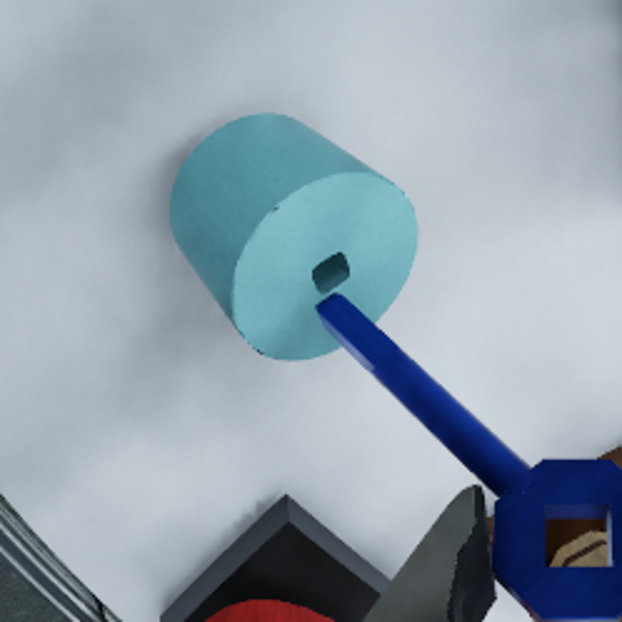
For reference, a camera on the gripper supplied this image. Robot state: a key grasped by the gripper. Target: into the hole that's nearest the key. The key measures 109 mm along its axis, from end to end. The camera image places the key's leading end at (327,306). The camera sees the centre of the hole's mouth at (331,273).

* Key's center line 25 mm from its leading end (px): (379,355)
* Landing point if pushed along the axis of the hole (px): (312,290)

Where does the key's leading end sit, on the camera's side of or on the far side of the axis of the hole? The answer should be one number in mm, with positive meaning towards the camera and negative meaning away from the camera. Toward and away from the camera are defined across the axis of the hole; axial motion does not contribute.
0.4

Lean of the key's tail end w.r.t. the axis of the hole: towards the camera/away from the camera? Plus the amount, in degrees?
1 deg away

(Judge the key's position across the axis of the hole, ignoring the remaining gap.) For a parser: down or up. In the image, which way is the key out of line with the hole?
down

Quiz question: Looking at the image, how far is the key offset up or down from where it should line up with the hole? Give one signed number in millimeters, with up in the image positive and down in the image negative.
-7.1 mm

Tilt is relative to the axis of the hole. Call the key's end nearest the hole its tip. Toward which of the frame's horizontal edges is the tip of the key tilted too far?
Toward the bottom edge

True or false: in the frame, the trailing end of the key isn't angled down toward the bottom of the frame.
True
